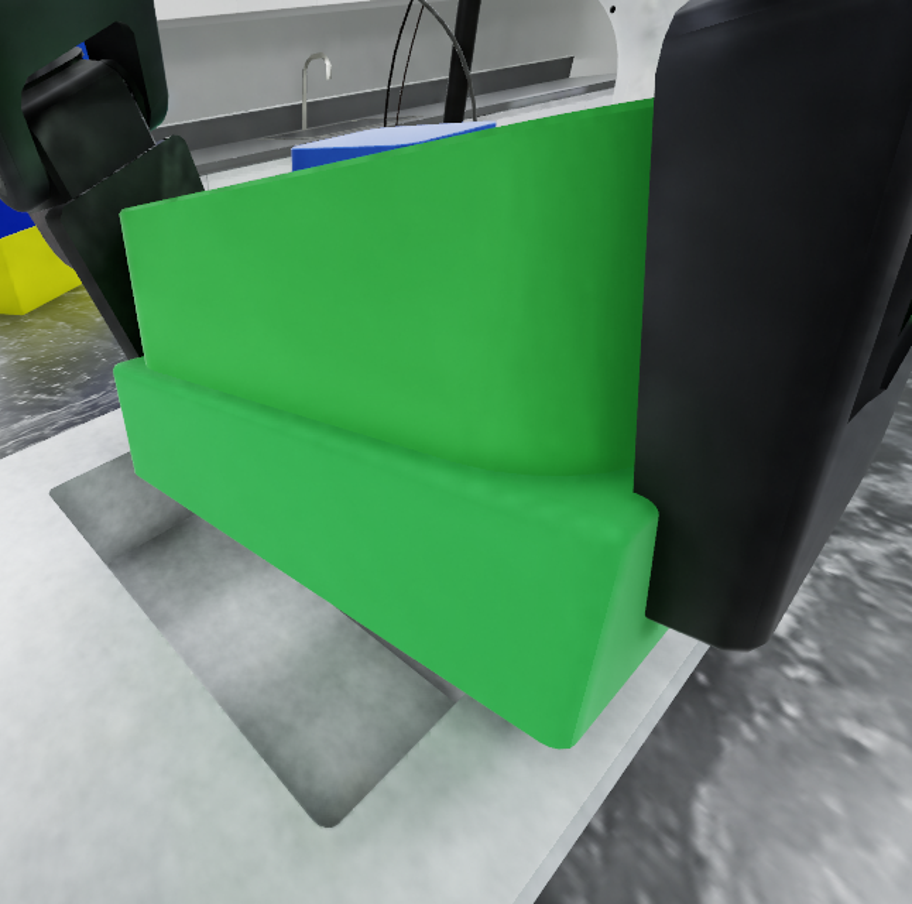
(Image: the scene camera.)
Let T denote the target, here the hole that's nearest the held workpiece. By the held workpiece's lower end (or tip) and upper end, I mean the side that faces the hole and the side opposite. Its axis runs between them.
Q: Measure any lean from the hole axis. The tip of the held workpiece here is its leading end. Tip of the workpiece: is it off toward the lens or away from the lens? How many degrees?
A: Toward the lens, 10°
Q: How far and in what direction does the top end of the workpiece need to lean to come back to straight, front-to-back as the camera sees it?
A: 10° toward the camera
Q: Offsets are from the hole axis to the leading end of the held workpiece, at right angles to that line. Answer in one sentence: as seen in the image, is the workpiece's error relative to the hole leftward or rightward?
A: Its error is rightward.
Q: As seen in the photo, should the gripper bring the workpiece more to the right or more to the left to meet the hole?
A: It should bring it more to the left.
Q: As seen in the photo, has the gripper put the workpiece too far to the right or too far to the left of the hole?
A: It has put it too far to the right.
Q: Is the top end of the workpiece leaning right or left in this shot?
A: Left.
